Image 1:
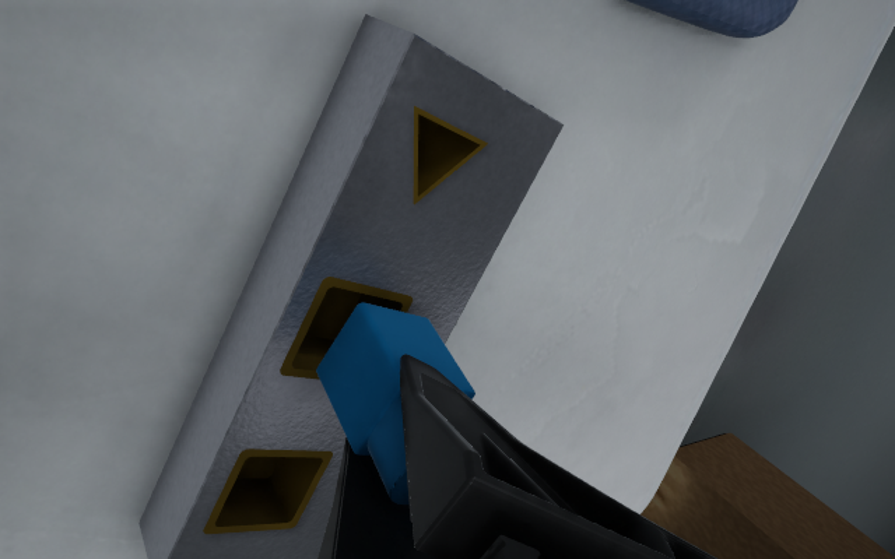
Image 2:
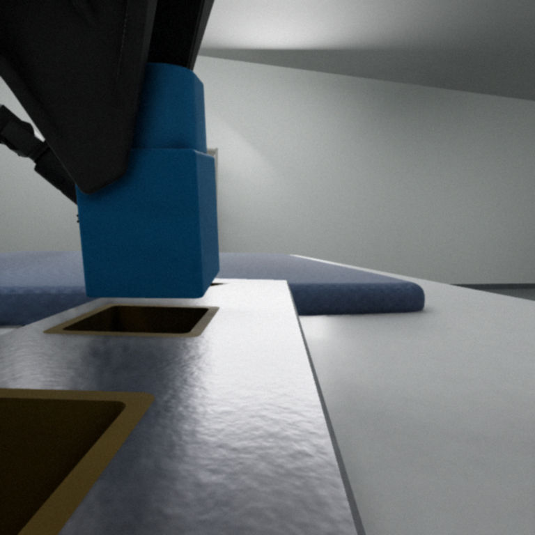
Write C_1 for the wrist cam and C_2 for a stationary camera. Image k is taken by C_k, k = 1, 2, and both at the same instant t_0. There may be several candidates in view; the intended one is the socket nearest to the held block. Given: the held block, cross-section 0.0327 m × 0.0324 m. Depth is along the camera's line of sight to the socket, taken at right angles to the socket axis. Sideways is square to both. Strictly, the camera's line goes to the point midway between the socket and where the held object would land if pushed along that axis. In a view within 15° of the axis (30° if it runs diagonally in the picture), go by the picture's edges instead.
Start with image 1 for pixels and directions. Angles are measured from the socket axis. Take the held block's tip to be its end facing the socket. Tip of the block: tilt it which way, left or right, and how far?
8° to the left
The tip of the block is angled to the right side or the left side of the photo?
It is angled to the right side.
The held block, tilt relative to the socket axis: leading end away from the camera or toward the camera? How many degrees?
toward, 4°
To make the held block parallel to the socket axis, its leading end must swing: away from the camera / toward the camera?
away
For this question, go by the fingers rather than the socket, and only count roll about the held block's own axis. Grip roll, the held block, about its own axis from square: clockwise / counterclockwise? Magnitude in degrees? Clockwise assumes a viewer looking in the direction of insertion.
0°
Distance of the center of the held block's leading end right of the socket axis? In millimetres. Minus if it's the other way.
4.6
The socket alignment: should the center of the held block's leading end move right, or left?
left
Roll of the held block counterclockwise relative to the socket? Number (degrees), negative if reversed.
-1
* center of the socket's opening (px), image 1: (348, 334)
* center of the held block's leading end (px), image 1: (373, 344)
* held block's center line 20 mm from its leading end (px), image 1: (394, 383)
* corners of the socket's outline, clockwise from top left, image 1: (329, 285), (404, 303), (366, 377), (289, 367)
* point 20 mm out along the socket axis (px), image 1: (372, 365)
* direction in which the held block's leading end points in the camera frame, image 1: [-0.44, -0.58, 0.68]
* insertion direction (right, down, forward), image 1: [-0.53, -0.47, 0.71]
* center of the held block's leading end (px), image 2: (160, 282)
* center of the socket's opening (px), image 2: (145, 317)
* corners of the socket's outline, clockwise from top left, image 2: (58, 330), (113, 305), (210, 308), (188, 333)
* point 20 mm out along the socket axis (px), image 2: (145, 252)
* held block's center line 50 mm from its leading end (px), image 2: (149, 110)
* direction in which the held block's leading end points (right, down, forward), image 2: [0.00, 0.97, 0.23]
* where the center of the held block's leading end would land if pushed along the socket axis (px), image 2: (160, 315)
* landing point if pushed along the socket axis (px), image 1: (360, 329)
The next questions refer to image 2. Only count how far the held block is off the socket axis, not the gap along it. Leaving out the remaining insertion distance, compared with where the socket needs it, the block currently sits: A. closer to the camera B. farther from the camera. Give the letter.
B
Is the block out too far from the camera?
Yes
